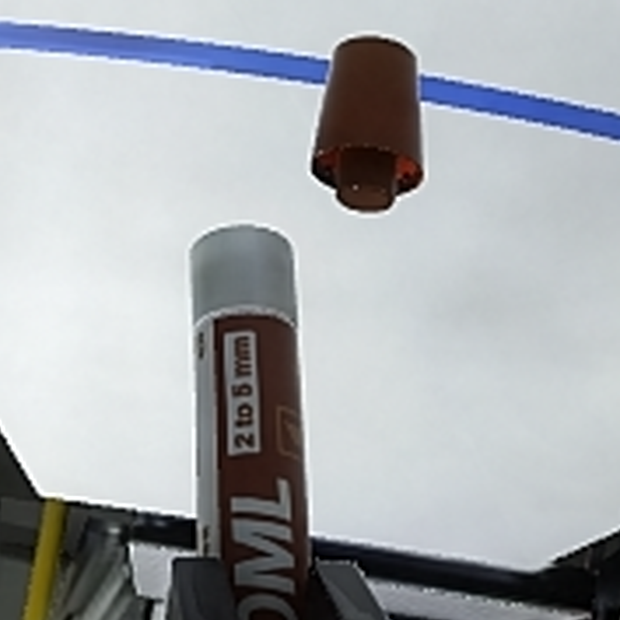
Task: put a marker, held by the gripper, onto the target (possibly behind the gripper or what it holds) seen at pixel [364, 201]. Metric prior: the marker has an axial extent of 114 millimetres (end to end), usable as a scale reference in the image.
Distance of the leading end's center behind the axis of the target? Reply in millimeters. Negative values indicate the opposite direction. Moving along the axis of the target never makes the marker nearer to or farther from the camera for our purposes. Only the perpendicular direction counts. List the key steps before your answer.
Leading end at [241, 252], target at [364, 201]
Gap along the axis ≈ 6.8 mm
Pushed straight on, it lands at [245, 217]
Its miss has a component of 29.9 px away from the viewer
Scale that way ≈ 2.52 px/mm
Offset = 29.9 / 2.52 = 11.9 mm
Answer: 11.9
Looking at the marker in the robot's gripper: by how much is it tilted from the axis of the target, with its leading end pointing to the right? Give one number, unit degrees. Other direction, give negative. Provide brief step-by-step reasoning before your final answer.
Leading end at [241, 252]
50 mm back along its center line: [253, 529]
If it were straight, that would be at [202, 539]
The difference has a component of 50.9 px to the right
At about 6.32 px/mm, that's 50.9 / 6.32 = 8.1 mm
Its tail end leans asin(8.1 / 50) = 9° that way, so its leading end points to the left
Answer: -9
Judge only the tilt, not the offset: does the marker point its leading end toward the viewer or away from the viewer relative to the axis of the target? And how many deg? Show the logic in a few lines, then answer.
If it were straight, the marker would be seen about 67° from end-on
It's seen about 58° from end-on
Its tail end leans 67 - 58 = 9° toward the viewer, so its leading end points away from the viewer
Answer: Away, 9°
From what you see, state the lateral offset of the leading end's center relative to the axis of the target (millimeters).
22.9 mm
